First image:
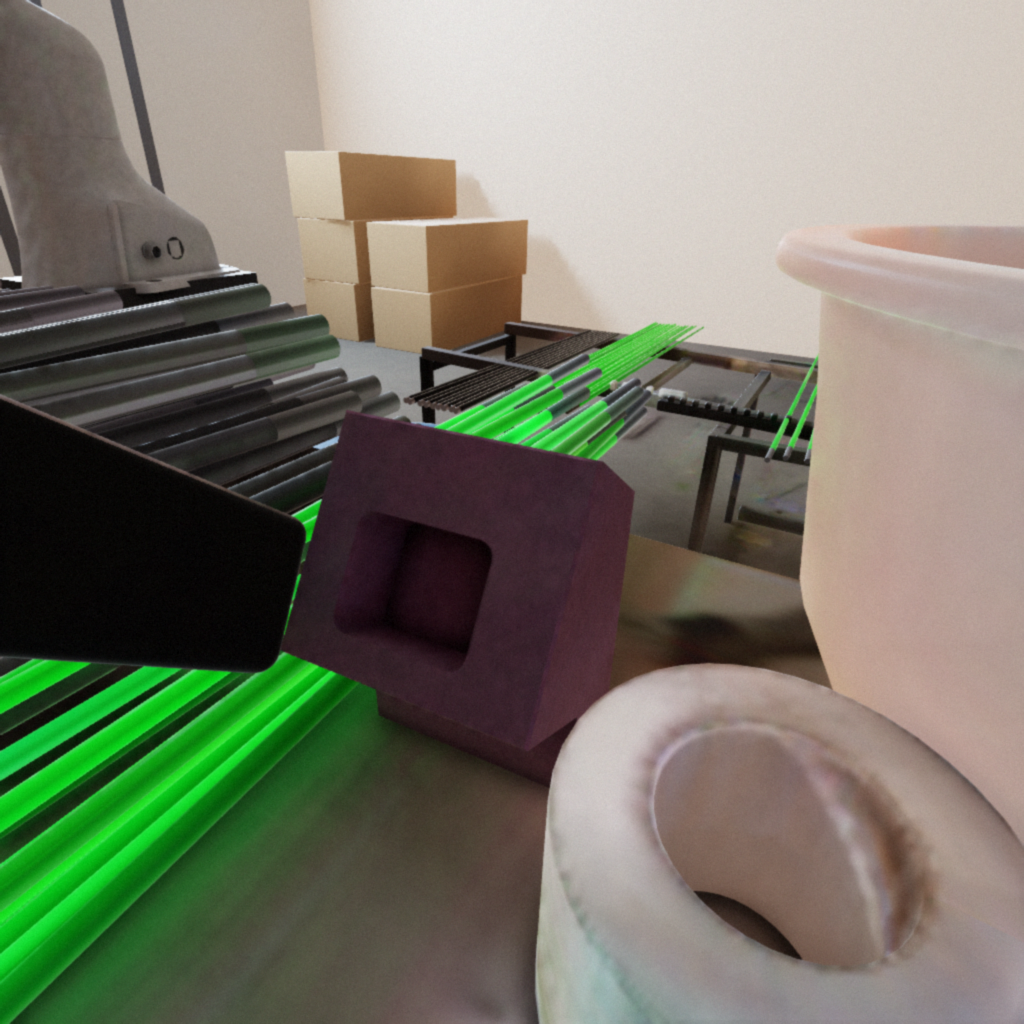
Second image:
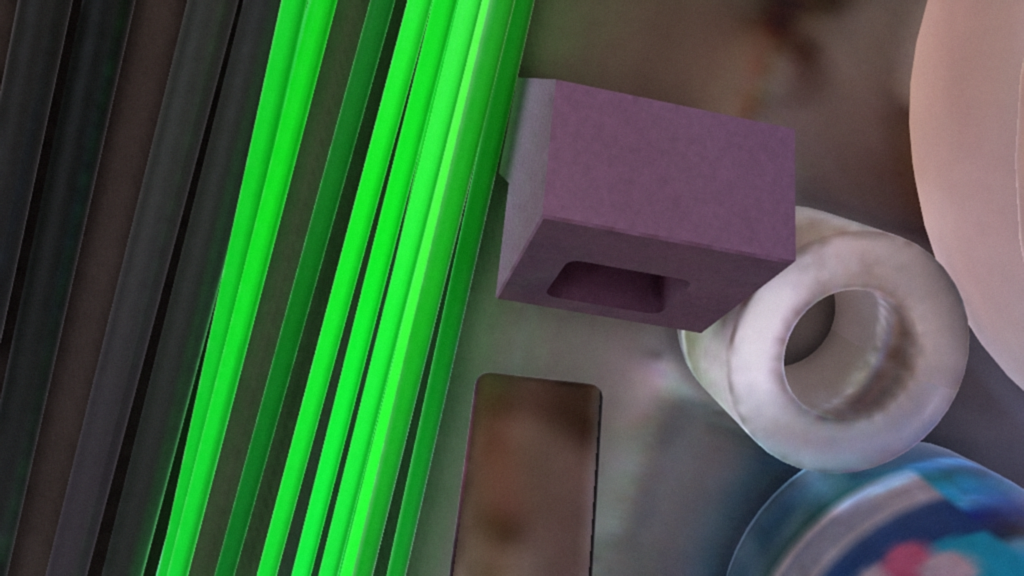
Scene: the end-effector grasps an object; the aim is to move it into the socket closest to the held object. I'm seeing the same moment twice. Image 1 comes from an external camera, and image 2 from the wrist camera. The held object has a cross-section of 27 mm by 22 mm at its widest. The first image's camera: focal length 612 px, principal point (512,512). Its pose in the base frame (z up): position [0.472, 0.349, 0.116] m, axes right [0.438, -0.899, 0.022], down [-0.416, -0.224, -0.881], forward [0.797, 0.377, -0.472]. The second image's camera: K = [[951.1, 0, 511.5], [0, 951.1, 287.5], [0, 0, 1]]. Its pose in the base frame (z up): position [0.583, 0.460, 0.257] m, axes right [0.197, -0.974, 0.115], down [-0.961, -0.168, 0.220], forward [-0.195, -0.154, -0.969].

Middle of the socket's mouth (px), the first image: (409,587)
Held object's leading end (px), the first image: (229,588)
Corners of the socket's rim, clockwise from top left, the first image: (362,507), (496,544), (460,677), (329,627)
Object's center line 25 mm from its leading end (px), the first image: (61,550)
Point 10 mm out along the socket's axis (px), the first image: (377,586)
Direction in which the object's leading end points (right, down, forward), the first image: [0.34, 0.28, 0.90]
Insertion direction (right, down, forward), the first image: [0.36, 0.13, 0.93]
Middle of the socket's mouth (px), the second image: (616,288)
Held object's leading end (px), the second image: (537,394)
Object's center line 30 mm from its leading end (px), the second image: (524,530)
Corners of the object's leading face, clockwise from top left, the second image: (478,366), (603,380), (591,419), (477,406)
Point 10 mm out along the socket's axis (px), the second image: (613,330)
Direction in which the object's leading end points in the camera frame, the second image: [0.10, -0.86, 0.50]
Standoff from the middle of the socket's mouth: 25.8 mm
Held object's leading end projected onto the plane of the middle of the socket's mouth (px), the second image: (548,284)
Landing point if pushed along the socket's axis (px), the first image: (336,590)

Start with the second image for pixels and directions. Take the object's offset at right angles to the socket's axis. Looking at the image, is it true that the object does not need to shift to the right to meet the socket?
No

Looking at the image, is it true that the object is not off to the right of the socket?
Yes

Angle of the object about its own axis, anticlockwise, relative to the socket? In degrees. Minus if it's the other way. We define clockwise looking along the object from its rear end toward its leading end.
10.3

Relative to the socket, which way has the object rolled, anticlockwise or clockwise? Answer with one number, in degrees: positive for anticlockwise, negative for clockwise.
10.3

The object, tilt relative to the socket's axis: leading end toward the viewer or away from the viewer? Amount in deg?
Away, 8.9°

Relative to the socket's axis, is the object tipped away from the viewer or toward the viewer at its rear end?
Toward

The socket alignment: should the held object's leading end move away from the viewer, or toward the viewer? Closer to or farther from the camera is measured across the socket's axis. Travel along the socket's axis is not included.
Toward

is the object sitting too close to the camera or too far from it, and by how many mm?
too far from the camera, 0.9 mm
